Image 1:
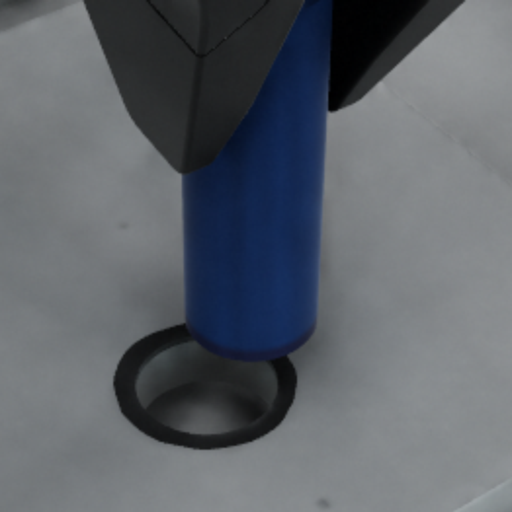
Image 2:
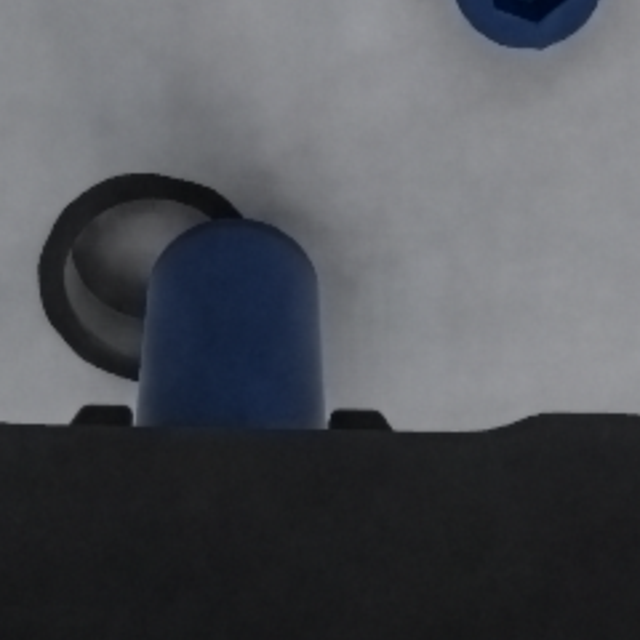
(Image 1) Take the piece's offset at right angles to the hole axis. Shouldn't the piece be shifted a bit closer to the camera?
Yes
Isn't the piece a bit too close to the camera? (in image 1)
No
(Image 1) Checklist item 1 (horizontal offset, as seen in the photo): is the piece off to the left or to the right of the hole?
Right
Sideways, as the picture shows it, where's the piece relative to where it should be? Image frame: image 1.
Too far right
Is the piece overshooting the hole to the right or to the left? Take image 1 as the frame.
right
